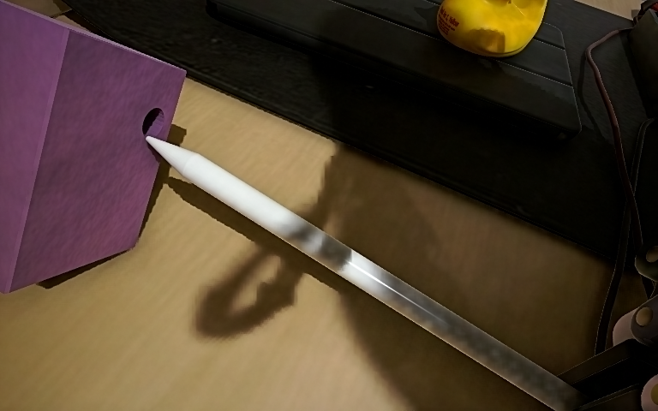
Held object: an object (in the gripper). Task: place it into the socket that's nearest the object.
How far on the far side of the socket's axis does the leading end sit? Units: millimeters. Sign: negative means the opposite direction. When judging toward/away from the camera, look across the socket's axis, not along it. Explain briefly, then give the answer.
Leading end at (146, 137), socket at (153, 123)
Gap along the axis ≈ 2.3 mm
Pushed straight in, it lands at (140, 135)
Its miss has a component of 7.5 px to the near side
Scale that way ≈ 1.89 px/mm
Offset = 7.5 / 1.89 = 4.0 mm
Final answer: -4.0
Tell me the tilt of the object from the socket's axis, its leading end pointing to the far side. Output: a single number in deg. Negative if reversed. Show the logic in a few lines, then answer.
If it were straight, the object would be seen about 57° from end-on
It's seen about 63° from end-on
Its tail end leans 63 - 57 = 6° to the far side, so its leading end points to the near side
Final answer: -6
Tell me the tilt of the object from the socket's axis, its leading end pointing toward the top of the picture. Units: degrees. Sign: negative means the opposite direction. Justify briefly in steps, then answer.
Leading end at (146, 137)
50 mm back along its center line: (280, 221)
If it were straight, that would be at (289, 198)
The difference has a component of 25.1 px toward the bottom of the picture
At about 3.25 px/mm, that's 25.1 / 3.25 = 7.7 mm
Its tail end leans asin(7.7 / 50) = 9° that way, so its leading end points toward the top of the picture
Final answer: 9
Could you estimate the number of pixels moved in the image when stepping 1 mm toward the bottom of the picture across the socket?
3.1
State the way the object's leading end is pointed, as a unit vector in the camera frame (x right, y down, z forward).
[-0.85, -0.53, 0.03]
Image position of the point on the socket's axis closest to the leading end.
(159, 126)
